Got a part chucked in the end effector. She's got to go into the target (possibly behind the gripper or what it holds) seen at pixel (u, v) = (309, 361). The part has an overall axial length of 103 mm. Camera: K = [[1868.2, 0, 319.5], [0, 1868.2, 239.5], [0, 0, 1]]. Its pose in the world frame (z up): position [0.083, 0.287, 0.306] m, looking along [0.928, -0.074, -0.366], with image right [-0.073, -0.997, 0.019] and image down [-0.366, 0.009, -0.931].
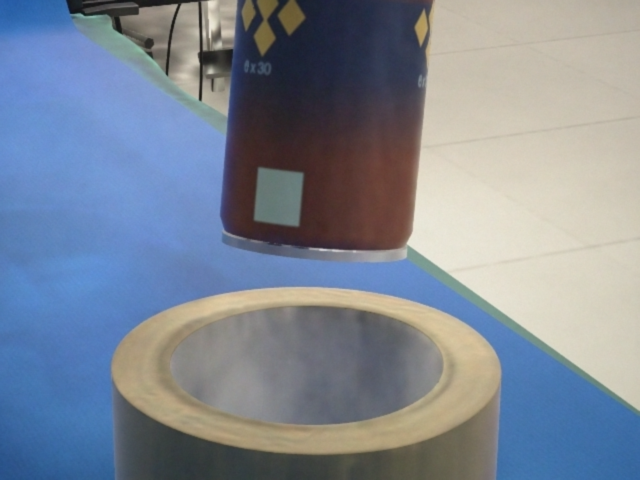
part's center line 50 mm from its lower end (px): (330, 63)
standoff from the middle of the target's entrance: 34 mm

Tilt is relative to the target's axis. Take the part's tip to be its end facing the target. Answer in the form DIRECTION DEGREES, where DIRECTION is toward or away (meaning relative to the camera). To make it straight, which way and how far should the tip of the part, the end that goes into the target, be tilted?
away 15

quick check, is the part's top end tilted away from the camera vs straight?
yes
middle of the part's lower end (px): (314, 247)
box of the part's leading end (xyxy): [221, 234, 406, 262]

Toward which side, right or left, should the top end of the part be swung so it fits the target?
left

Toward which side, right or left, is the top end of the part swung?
right

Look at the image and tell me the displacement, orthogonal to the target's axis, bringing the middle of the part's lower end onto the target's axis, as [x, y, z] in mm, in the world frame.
[0.3, 0.7, 0.0]

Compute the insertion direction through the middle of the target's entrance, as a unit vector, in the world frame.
[0.00, 0.00, -1.00]

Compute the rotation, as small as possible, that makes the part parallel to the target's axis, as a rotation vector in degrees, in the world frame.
[-5, -14, 0]
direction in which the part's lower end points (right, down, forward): [-0.09, 0.99, 0.12]
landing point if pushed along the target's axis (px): (311, 361)
